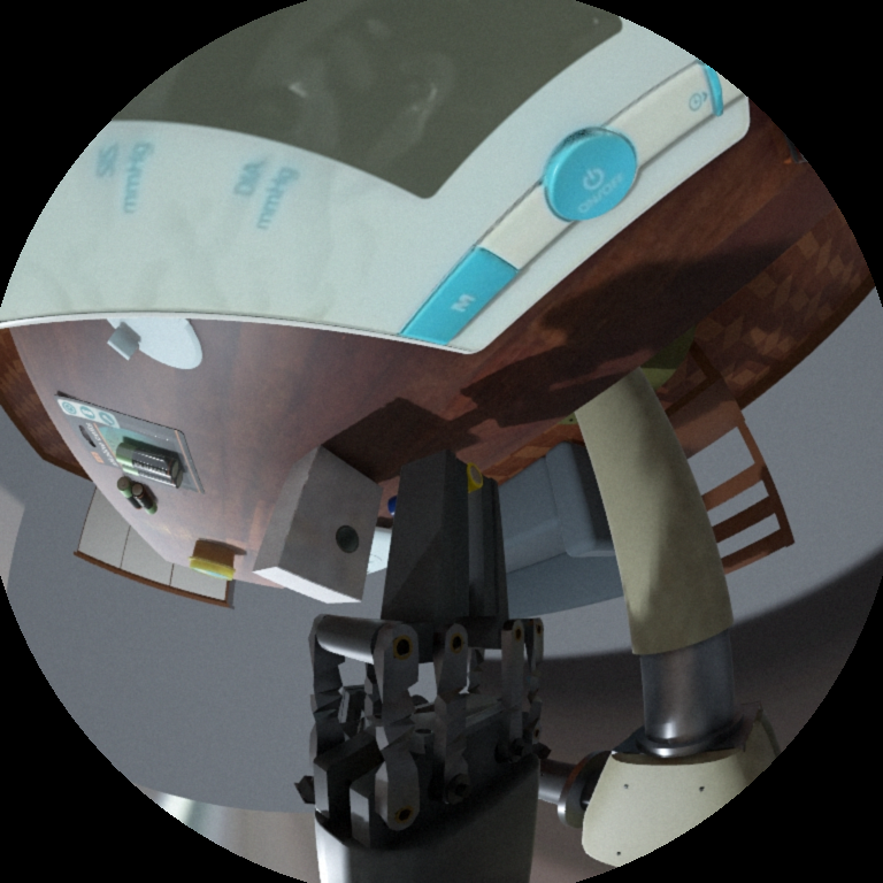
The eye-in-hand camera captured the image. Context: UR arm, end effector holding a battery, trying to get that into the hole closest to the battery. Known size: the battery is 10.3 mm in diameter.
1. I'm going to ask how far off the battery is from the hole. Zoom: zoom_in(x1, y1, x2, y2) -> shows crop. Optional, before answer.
zoom_in(310, 480, 430, 600)
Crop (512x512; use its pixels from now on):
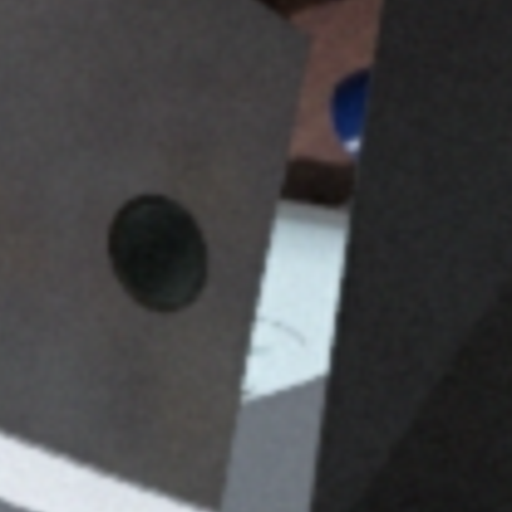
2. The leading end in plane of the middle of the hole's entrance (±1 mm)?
no
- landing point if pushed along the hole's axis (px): (192, 183)
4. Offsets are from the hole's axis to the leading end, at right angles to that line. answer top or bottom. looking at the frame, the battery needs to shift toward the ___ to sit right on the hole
bottom
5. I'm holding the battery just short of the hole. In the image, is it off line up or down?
up
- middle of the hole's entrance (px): (159, 253)
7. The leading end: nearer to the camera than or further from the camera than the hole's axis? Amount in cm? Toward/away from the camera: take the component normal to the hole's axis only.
further, 0.83 cm
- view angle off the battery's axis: 48°
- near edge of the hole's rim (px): (121, 266)
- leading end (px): (355, 124)
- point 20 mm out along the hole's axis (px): (270, 219)
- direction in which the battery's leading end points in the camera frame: [-0.78, 0.40, 0.49]
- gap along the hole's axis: 2.84 cm
